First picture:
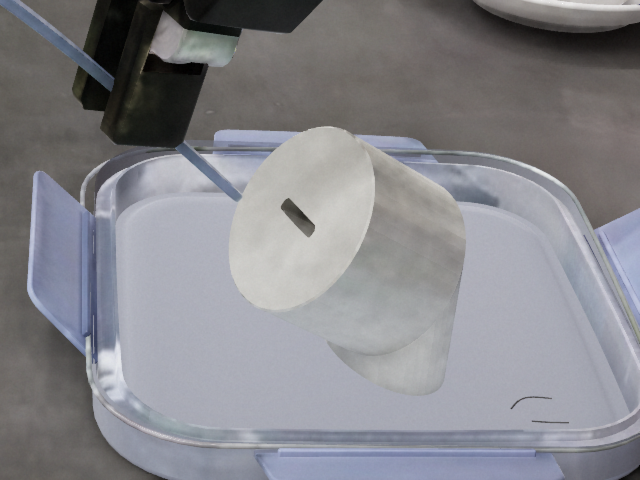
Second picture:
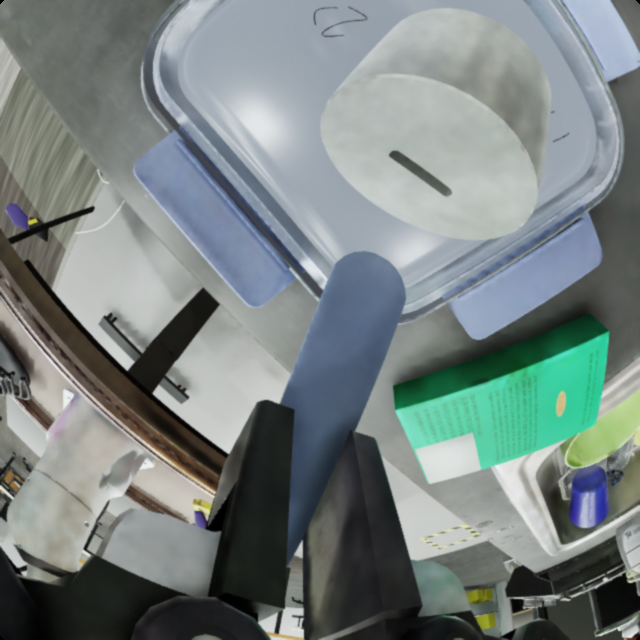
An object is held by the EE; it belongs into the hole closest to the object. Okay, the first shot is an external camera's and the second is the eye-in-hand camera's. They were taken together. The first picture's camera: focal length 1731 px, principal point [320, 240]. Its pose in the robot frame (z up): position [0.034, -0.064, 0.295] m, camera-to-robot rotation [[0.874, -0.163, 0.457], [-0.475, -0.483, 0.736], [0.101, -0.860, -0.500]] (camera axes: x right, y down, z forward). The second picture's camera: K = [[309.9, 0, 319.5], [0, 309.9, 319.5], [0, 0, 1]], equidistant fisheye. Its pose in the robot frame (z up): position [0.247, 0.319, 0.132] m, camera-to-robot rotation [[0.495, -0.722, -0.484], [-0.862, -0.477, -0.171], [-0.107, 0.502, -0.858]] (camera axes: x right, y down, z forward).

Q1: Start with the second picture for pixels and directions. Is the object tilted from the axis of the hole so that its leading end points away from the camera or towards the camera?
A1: Away
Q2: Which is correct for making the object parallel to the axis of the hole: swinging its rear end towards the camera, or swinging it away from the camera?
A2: Away
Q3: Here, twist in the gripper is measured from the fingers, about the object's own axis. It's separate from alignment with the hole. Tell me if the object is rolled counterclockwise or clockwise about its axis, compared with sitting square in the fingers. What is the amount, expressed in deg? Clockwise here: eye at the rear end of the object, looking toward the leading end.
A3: 1° counterclockwise
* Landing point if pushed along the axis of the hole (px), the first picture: [294, 224]
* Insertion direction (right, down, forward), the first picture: [0.67, 0.34, 0.66]
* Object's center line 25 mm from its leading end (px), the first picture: [180, 148]
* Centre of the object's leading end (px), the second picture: [379, 257]
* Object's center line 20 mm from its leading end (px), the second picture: [348, 340]
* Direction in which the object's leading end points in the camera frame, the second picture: [0.37, -0.90, 0.23]
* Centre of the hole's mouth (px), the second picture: [421, 173]
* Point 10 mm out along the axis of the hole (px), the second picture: [406, 203]
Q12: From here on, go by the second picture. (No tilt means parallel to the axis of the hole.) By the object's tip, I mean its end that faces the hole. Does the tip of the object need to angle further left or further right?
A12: Further right
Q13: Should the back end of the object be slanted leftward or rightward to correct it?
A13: It should be slanted leftward.
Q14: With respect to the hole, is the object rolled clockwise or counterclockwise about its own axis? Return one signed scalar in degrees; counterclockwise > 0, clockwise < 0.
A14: 1
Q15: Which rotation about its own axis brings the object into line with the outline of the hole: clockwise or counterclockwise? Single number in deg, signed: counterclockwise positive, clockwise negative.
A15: -1
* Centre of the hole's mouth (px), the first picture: [297, 217]
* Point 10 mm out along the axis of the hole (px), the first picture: [273, 204]
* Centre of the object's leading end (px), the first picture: [234, 193]
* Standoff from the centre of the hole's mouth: 24.3 mm
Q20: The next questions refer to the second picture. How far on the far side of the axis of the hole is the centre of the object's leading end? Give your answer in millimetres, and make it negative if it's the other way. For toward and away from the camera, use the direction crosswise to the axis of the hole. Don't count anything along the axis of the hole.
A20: 2.1
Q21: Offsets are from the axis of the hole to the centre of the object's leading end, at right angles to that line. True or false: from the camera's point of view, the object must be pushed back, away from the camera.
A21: False
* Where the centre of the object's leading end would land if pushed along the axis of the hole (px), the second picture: [419, 178]
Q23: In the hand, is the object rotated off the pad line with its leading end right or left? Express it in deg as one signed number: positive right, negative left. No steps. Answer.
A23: -1
